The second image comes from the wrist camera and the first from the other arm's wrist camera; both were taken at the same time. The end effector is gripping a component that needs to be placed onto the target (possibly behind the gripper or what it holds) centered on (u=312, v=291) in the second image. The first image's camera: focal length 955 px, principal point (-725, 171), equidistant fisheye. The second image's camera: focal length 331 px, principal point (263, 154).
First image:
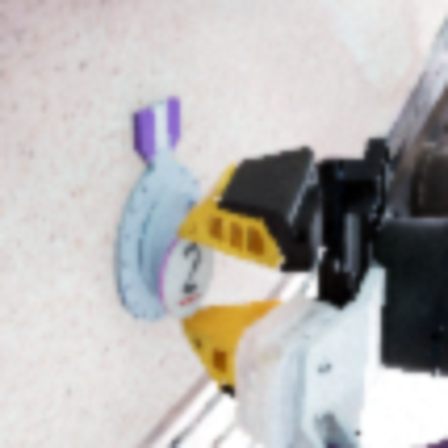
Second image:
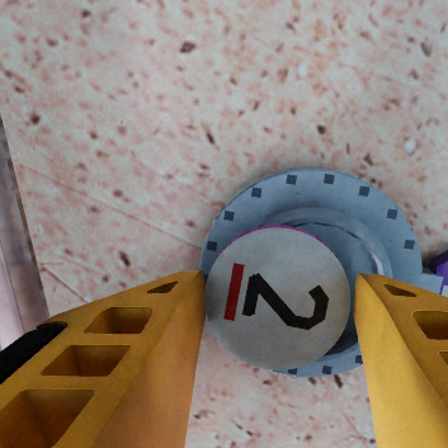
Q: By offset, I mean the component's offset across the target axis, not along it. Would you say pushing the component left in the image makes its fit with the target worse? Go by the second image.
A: Yes
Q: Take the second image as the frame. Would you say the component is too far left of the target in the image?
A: Yes
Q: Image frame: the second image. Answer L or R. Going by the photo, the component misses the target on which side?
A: L
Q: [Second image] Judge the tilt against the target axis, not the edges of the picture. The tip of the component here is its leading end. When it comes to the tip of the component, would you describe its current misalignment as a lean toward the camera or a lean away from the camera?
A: Away
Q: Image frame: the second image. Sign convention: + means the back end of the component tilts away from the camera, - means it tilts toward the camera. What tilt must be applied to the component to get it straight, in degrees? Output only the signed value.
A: +5
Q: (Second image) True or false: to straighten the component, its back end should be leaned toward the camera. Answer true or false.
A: false
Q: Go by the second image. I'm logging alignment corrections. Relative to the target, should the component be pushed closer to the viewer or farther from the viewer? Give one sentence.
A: It should be pushed farther from the viewer.
